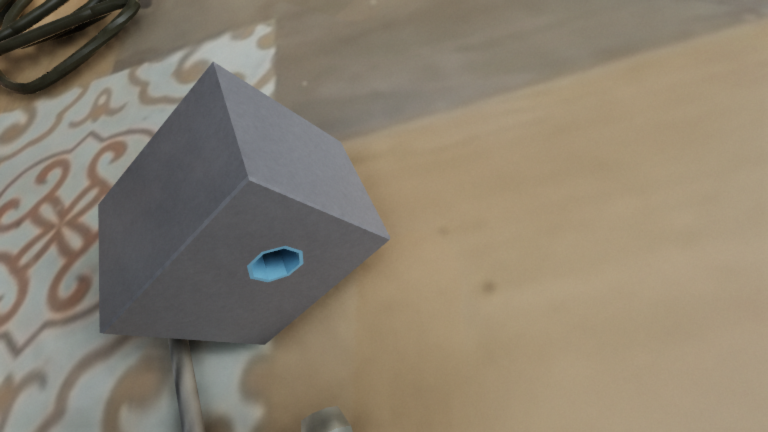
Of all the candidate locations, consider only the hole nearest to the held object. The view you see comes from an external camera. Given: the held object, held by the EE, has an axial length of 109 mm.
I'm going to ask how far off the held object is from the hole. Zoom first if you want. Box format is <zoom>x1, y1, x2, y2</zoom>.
<zoom>100, 122, 410, 432</zoom>
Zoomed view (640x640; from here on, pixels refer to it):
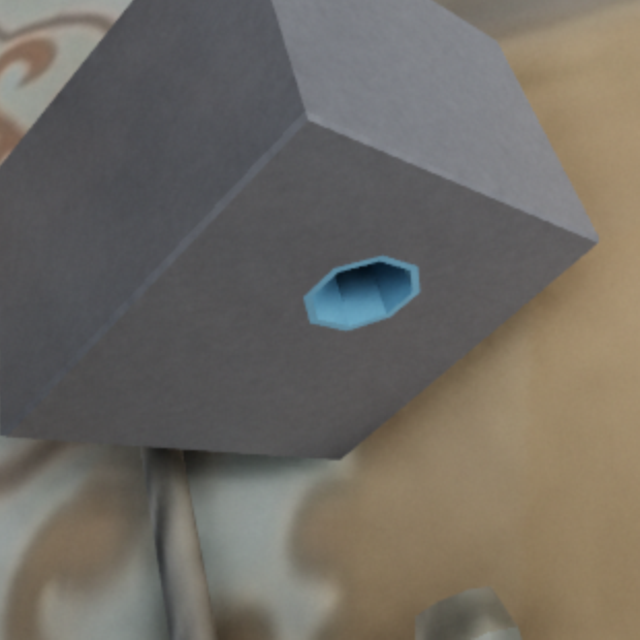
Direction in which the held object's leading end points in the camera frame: [-0.38, -0.76, 0.53]
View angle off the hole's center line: 56.0°
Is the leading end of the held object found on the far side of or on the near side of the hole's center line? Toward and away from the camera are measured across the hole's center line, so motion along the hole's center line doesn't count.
Far side
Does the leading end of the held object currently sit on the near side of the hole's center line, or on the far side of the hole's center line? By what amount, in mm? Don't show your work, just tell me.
9.8 mm to the far side
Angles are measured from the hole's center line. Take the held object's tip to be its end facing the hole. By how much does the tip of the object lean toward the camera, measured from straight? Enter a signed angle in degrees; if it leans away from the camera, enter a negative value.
2.7°
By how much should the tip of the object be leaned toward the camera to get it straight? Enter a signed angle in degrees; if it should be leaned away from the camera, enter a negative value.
-2.7°
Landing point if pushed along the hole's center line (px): (373, 341)
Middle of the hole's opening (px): (364, 294)
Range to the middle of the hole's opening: 9.9 cm
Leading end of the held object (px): (453, 604)
